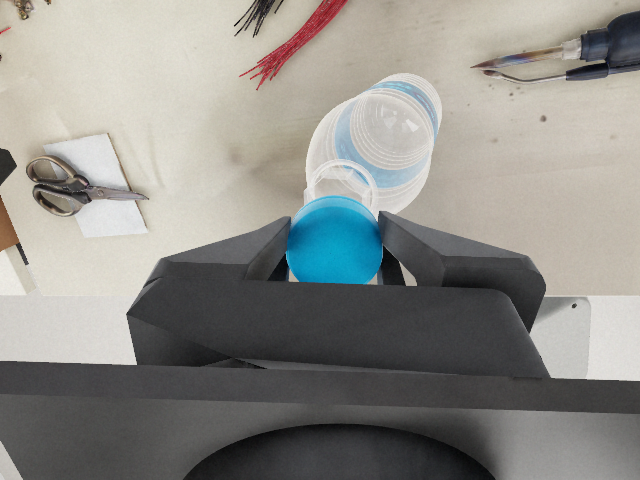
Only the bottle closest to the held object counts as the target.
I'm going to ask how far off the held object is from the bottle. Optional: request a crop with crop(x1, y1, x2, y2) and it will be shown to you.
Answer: crop(250, 160, 420, 330)
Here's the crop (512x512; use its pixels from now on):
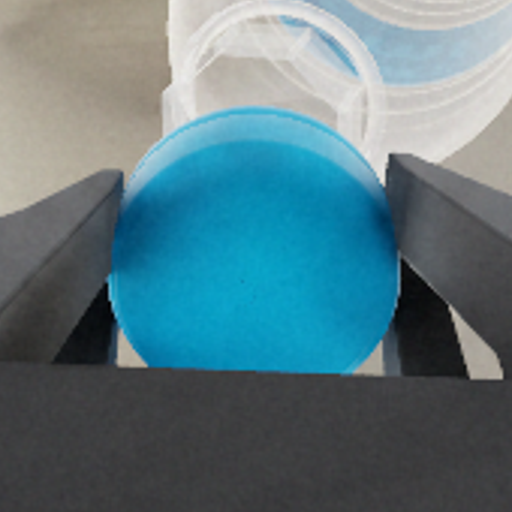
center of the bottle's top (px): (253, 138)
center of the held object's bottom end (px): (253, 237)
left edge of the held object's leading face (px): (116, 232)
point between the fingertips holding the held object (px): (253, 209)
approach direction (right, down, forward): [0.29, -0.42, 0.86]
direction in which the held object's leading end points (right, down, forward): [0.03, -0.37, 0.93]
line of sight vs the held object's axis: 21.7°
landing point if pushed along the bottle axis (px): (296, 168)
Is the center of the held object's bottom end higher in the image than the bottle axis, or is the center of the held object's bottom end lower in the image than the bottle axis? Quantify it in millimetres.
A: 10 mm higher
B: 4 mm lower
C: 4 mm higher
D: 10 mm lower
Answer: B
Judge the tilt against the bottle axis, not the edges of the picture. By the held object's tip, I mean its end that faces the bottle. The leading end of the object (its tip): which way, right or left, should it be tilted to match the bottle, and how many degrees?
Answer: Right, 14.7°
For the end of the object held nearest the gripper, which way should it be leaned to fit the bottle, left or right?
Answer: left
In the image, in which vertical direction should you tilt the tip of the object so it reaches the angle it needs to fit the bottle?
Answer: Up
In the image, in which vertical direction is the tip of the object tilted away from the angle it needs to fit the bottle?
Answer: Down
